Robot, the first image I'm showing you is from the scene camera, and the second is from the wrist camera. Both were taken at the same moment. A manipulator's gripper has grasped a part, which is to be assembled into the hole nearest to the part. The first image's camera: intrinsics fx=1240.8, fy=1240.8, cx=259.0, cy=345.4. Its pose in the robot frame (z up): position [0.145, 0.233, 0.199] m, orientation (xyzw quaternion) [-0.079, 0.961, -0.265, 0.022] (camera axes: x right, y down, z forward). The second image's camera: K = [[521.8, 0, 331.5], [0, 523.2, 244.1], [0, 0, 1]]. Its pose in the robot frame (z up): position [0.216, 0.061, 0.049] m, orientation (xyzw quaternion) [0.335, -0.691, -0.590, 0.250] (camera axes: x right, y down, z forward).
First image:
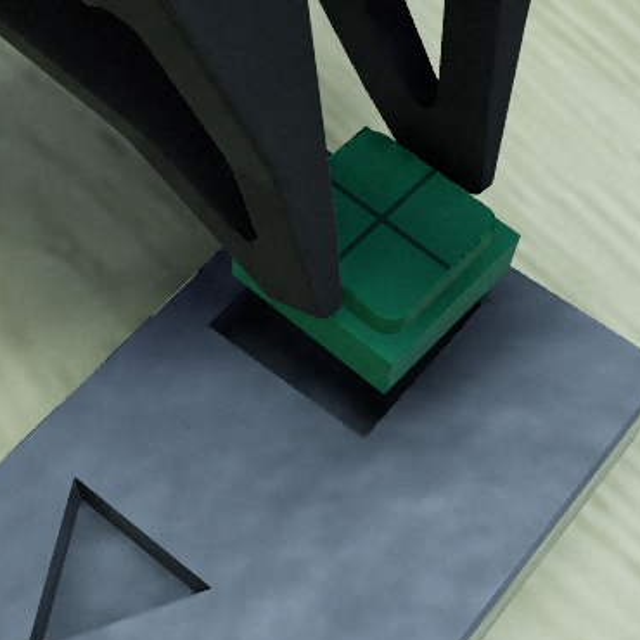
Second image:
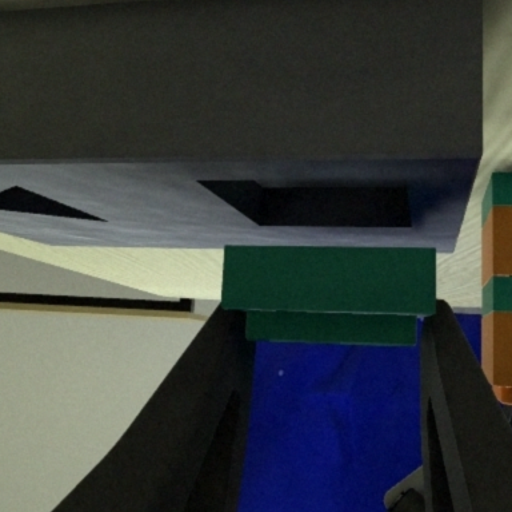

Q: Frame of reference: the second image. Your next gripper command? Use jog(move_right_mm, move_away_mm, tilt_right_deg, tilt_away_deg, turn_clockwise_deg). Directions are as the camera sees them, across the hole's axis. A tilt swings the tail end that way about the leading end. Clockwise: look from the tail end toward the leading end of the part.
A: jog(-4.3, -0.5, -1, -2, -3)
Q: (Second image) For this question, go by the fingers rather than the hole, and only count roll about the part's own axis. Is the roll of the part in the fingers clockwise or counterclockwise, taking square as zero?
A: Counterclockwise
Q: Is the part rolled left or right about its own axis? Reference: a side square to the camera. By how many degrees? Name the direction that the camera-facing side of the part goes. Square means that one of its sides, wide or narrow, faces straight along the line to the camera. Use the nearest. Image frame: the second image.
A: Left, 7 degrees
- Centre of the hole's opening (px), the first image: (345, 314)
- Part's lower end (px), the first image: (371, 271)
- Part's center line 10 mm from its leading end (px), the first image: (378, 235)
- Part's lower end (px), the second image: (339, 259)
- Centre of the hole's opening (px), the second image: (318, 207)
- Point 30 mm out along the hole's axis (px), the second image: (308, 379)
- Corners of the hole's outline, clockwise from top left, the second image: (194, 180), (405, 178), (411, 227), (259, 226)
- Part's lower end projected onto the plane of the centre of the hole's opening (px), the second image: (342, 209)
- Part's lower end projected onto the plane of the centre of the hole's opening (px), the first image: (367, 302)
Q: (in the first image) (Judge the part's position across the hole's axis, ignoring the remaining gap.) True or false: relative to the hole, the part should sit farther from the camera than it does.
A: False
